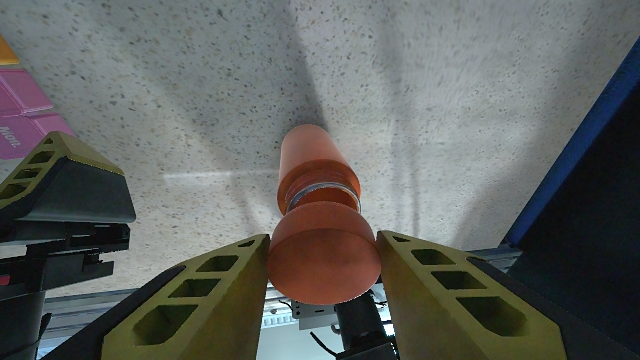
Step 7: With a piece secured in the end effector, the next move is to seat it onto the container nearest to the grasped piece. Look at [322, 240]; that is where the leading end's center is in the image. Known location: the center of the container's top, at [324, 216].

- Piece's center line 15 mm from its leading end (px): [323, 266]
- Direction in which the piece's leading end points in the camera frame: [-0.02, -0.47, 0.88]
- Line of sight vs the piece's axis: 46°
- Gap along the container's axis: 9.2 mm
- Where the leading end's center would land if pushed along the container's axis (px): [320, 228]
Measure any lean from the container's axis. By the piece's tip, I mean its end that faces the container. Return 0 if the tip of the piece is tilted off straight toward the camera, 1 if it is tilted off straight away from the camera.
1
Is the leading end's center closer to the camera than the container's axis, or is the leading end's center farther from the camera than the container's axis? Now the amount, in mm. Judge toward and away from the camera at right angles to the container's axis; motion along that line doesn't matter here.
Farther, 7.8 mm
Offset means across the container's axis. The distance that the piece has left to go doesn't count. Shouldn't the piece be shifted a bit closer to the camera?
Yes
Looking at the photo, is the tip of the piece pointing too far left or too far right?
It's pointing too far right.
